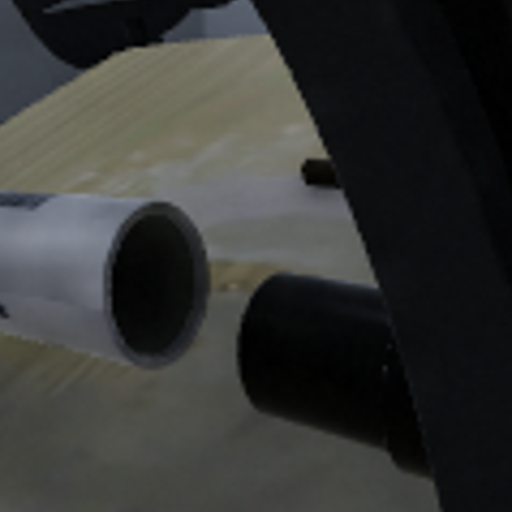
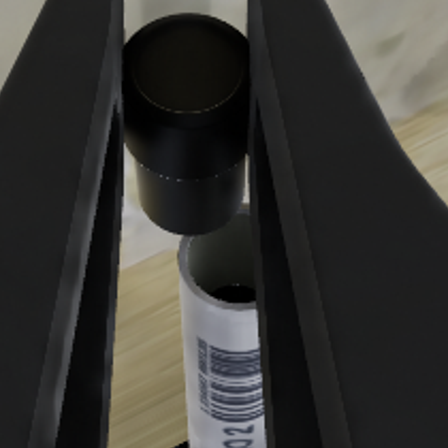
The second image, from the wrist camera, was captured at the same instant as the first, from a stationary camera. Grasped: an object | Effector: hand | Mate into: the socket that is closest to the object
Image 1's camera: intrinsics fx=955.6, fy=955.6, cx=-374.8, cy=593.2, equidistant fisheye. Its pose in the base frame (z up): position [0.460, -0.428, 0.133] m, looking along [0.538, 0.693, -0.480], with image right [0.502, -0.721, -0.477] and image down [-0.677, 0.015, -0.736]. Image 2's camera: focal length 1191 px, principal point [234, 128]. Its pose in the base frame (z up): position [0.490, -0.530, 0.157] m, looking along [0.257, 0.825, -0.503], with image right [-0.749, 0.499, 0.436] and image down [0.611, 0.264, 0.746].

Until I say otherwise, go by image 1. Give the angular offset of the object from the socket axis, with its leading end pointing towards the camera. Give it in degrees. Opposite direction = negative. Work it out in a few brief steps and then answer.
If it were straight, the object would be seen about 57° from end-on
It's seen about 56° from end-on
Its rear end leans 57 - 56 = 1° nearer to the camera, so its leading end points further from the camera
Final answer: -1

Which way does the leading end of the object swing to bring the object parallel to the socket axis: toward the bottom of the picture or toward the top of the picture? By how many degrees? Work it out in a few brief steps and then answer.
Leading end at [275, 344]
10 mm back along its center line: [377, 367]
If it were straight, that would be at [377, 371]
The difference has a component of 3.9 px toward the top of the picture
At about 13.48 px/mm, that's 3.9 / 13.48 = 0.3 mm
Its rear end leans asin(0.3 / 10) = 2° that way, so its leading end points toward the bottom of the picture
Final answer: up, 2°

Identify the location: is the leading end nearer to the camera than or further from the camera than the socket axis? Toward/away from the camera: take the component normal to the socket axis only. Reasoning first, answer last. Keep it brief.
Image 1: leading end at [275, 344], socket at [160, 286]
Image 2: leading end at [191, 191], socket at [239, 254]
Let g be the gap along the axis, d the offset away from image 1's camera, and s the offset downward in image 1
s ≈ 2.6 mm
In image 1 it looks 10.2 mm out along the axis: 0.76 g + 0.65 d - 0.01 s = 10.2
In image 2 it looks -5.5 mm across the axis (right is positive): -0.99 d + 0.11 s = -5.5
Solving: g = 8.5 mm, d = 5.8 mm
Final answer: further
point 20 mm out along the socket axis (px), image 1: [365, 331]
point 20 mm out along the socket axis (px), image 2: [241, 161]
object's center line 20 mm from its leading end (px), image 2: [188, 89]
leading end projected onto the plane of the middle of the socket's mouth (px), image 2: [192, 229]
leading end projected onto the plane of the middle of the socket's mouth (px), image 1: [197, 325]
